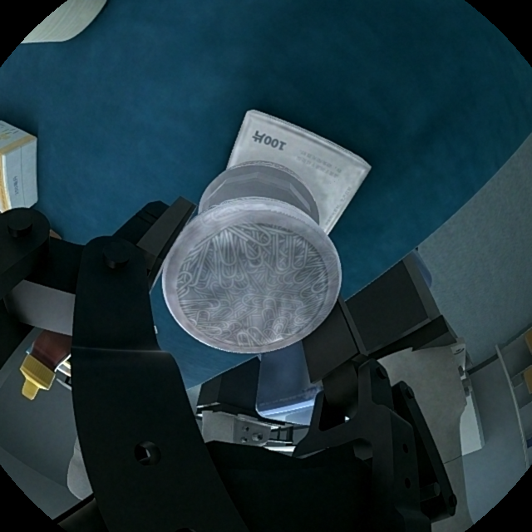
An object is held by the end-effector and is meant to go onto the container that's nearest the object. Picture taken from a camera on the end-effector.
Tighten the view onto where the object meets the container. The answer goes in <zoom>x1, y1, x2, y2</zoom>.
<zoom>160, 110, 440, 390</zoom>
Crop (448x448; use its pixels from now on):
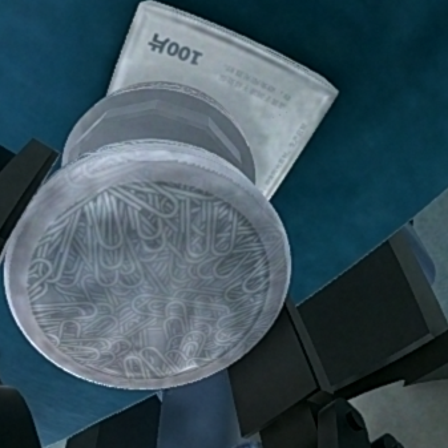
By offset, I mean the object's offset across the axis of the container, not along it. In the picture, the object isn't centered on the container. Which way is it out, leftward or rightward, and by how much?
Rightward, 2.9 mm
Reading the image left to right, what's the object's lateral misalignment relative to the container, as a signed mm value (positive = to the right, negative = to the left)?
+2.9 mm
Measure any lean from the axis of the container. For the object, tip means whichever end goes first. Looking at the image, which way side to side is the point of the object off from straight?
Left
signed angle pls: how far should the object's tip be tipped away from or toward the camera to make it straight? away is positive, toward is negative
-13°
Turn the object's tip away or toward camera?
toward
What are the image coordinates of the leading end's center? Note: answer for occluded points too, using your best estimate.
(147, 273)
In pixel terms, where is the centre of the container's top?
(152, 198)
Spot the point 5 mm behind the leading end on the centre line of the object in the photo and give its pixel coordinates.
(149, 286)
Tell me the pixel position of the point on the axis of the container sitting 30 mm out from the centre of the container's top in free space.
(135, 269)
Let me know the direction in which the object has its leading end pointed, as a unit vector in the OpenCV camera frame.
[-0.11, -0.50, 0.86]
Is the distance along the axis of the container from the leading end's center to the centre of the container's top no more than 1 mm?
No
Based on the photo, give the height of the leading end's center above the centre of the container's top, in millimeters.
31.0
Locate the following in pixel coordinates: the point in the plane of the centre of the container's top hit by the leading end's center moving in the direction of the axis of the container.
(162, 199)
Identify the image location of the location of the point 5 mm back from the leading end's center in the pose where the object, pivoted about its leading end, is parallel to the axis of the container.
(144, 289)
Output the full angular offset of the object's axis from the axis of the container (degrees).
16
